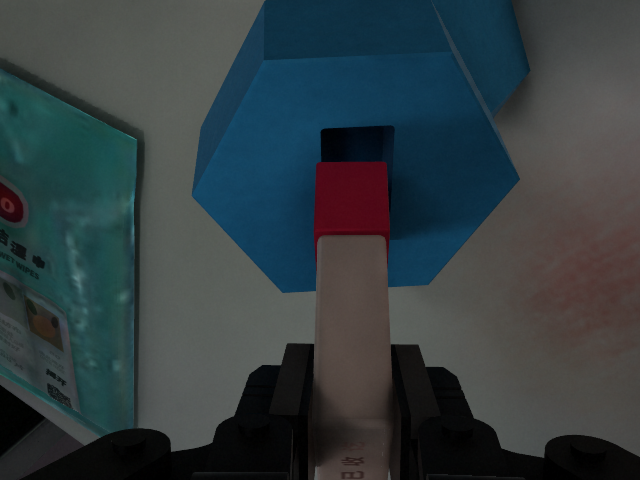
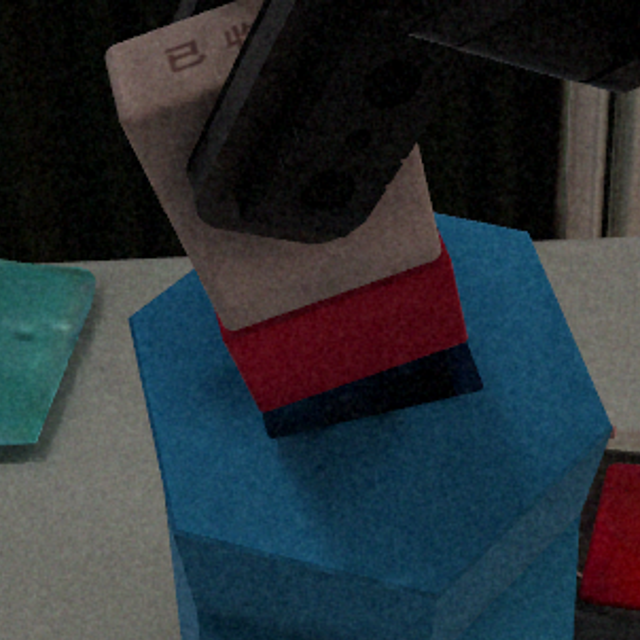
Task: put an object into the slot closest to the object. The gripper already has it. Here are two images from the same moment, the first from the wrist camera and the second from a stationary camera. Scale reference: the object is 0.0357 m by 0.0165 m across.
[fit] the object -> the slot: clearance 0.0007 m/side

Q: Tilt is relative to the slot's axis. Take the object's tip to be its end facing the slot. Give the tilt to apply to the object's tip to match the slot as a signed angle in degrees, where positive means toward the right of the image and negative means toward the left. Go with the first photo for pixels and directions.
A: -6°

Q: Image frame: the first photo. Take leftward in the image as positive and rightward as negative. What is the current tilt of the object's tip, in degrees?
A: -6°

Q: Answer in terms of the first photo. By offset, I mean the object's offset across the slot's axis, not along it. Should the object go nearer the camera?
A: Yes

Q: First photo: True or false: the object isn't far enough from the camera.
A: False

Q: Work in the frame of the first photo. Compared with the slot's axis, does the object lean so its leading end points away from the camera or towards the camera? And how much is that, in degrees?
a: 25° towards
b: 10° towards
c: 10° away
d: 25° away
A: b

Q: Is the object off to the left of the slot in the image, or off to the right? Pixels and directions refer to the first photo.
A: It's off to the left.

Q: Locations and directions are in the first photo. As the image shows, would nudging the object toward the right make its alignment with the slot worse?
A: No

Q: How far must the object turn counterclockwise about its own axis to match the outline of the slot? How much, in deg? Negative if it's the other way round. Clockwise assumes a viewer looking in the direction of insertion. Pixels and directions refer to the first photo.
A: -1
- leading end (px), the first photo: (351, 210)
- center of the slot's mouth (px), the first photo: (356, 188)
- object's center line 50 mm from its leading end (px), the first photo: (352, 392)
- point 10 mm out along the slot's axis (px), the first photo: (360, 213)
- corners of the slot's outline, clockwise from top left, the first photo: (320, 128), (394, 125), (388, 241), (323, 245)
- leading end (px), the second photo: (351, 339)
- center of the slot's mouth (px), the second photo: (363, 370)
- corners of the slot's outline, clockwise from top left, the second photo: (244, 350), (452, 304), (485, 389), (268, 439)
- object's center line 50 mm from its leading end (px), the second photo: (273, 123)
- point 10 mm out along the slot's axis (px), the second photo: (364, 337)
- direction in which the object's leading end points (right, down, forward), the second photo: [0.21, 0.52, 0.83]
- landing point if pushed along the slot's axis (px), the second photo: (351, 362)
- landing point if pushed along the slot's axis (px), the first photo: (349, 194)
